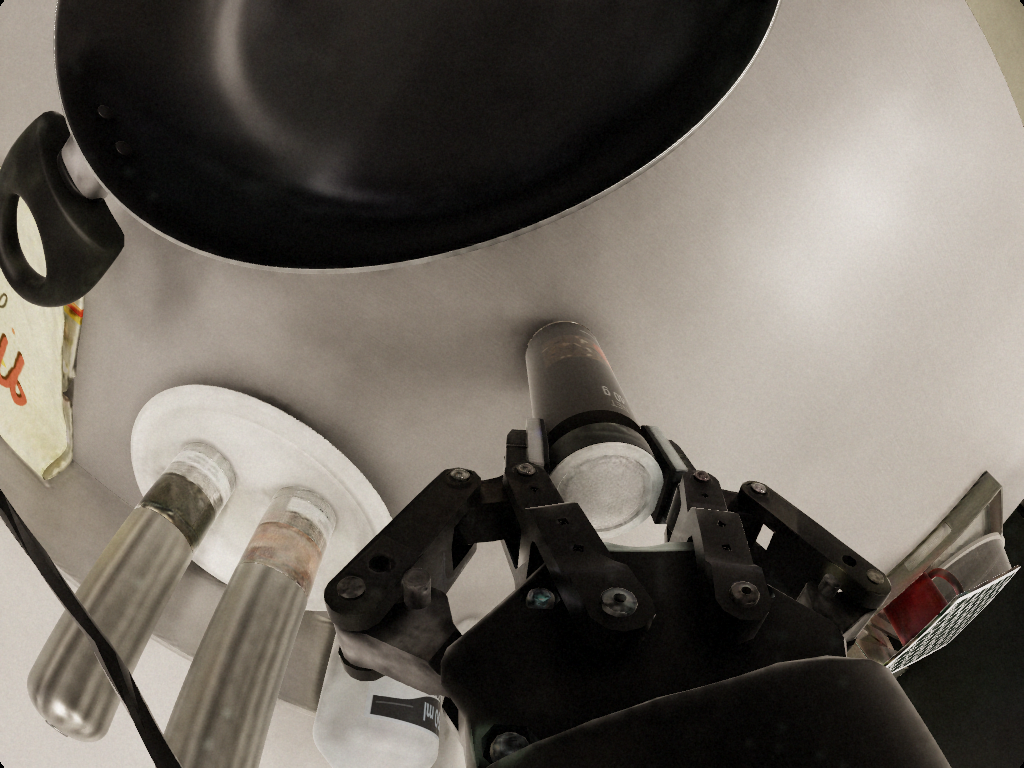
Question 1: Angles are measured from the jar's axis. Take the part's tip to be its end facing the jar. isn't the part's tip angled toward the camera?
no
